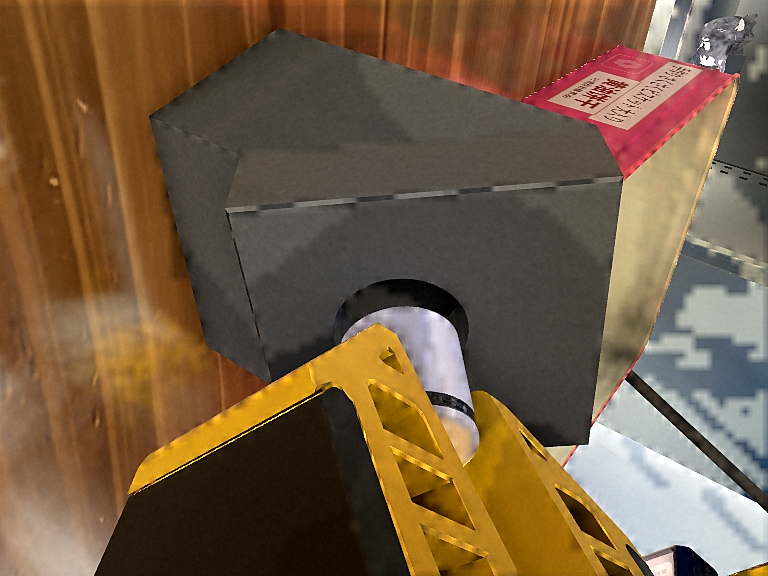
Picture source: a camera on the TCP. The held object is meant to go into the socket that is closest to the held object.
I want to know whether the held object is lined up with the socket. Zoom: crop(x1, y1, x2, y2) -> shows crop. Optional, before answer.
crop(250, 200, 520, 470)
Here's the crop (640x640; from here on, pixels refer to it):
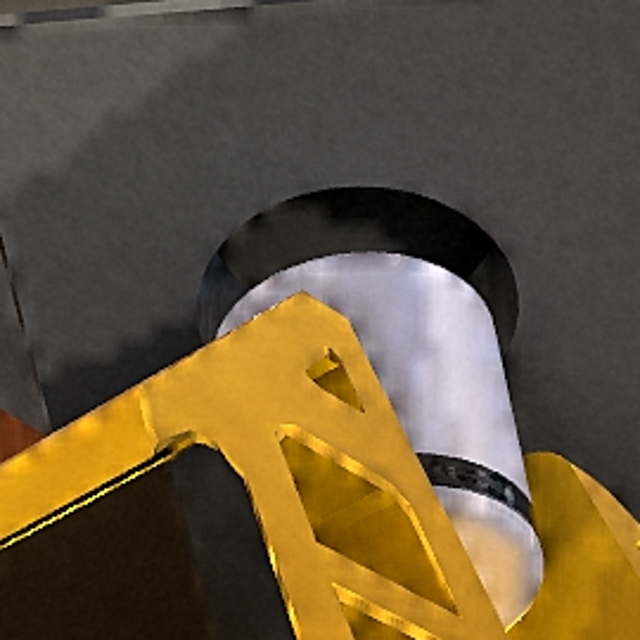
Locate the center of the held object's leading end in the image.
(352, 344)
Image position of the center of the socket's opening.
(357, 313)
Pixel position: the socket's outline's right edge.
(519, 308)
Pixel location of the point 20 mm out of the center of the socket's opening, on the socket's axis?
(364, 504)
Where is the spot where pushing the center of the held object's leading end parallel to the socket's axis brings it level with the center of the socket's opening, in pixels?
(351, 297)
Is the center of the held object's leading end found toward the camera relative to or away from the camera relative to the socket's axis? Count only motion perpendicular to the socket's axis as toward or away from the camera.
toward
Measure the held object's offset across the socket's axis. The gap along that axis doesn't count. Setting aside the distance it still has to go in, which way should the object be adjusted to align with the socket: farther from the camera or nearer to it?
Farther
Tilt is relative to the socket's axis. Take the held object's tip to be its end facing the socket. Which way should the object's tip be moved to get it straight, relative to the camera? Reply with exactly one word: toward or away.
away
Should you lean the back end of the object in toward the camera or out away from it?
toward
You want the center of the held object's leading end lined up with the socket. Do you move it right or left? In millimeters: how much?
0.5 mm right
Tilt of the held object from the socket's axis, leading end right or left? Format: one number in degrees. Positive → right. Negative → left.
-4
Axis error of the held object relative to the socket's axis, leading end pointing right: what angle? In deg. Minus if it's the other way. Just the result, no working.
-4
